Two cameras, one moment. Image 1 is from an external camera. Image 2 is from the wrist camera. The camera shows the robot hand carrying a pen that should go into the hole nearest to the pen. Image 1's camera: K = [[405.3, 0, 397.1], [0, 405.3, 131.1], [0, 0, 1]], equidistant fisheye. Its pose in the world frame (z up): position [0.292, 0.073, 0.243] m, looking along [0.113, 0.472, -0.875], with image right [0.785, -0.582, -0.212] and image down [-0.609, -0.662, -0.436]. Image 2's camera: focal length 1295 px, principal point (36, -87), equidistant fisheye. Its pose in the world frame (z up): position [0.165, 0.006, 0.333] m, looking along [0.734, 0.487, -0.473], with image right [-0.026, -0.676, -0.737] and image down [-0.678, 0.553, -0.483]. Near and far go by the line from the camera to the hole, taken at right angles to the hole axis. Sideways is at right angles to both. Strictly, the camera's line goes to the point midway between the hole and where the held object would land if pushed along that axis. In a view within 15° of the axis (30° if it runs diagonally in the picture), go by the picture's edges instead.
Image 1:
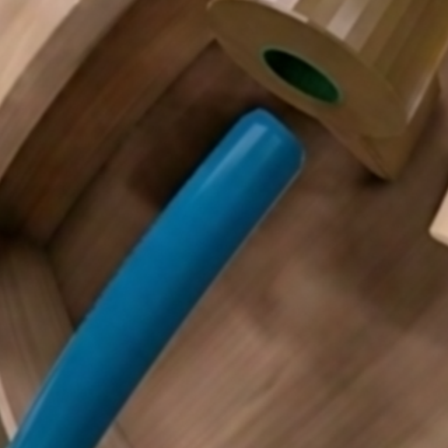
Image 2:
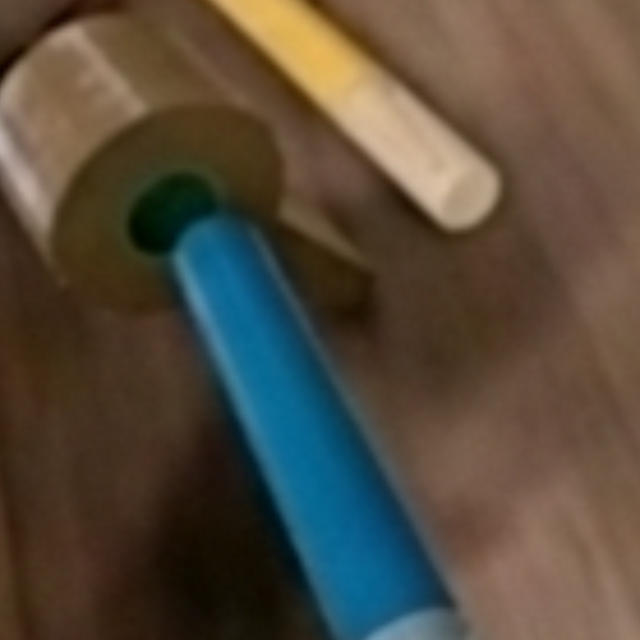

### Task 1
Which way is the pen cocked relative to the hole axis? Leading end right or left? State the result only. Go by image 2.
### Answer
right

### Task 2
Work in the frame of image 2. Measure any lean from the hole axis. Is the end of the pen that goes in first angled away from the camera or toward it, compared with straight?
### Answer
away

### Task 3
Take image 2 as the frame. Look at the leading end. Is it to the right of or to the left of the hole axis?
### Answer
right

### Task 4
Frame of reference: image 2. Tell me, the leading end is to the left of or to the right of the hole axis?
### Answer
right
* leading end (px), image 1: (281, 130)
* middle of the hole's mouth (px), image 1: (300, 76)
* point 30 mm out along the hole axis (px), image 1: (221, 209)
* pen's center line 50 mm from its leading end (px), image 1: (121, 335)
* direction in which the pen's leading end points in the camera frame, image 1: [0.54, -0.73, 0.43]
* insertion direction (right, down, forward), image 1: [0.44, -0.84, 0.31]
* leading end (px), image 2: (211, 243)
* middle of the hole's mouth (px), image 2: (172, 214)
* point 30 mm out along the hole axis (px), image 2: (249, 313)
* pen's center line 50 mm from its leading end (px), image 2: (303, 434)
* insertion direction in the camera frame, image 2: [-0.33, -0.35, 0.88]
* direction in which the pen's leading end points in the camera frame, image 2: [-0.15, -0.33, 0.93]
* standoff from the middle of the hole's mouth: 11.2 mm
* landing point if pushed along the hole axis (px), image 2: (184, 208)
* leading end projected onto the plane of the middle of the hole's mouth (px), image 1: (310, 82)

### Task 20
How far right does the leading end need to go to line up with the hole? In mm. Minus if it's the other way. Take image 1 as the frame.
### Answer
-2.4

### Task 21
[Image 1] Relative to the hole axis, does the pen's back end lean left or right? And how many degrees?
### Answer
left, 10 degrees
